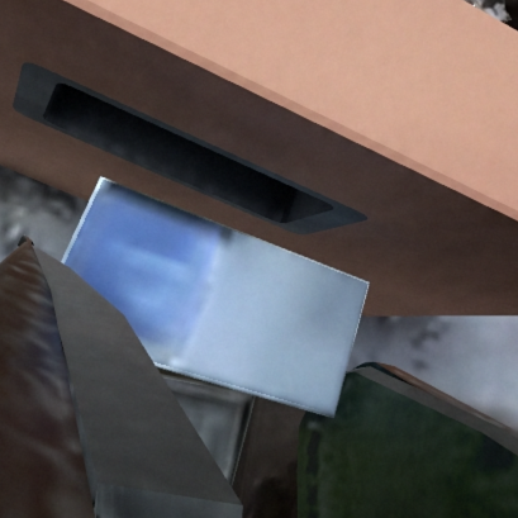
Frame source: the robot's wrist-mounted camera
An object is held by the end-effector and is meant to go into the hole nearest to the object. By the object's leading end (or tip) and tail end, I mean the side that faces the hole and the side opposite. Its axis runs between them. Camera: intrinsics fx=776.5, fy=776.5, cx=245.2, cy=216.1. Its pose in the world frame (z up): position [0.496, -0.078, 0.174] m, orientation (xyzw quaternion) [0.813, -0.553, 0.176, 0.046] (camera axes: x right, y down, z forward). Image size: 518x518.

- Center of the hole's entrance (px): (184, 162)
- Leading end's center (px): (226, 237)
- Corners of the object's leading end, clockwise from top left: (100, 173), (374, 281), (325, 288), (91, 197)
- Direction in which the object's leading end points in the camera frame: [0.32, -0.92, 0.22]
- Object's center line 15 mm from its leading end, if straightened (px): (176, 375)
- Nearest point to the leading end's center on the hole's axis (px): (163, 218)
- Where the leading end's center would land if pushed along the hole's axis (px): (246, 180)
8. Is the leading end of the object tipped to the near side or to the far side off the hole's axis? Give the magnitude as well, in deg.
Near side, 1°
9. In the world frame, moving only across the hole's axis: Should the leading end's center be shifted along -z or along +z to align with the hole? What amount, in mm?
-z, 3.4 mm
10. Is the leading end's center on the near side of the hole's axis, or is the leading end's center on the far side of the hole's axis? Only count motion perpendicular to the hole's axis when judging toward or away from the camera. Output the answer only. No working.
Near side
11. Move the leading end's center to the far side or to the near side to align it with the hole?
Far side
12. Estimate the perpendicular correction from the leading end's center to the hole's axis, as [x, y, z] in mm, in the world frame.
[0.0, 6.3, -3.4]
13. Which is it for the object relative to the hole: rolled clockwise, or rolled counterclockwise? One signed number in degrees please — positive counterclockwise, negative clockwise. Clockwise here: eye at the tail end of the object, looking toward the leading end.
5
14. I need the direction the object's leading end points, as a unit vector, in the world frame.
[1.00, 0.01, 0.02]
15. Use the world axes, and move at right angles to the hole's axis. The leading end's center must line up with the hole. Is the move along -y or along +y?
+y
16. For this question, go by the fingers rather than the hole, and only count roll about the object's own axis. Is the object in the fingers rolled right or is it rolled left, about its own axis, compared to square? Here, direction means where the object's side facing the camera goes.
Left
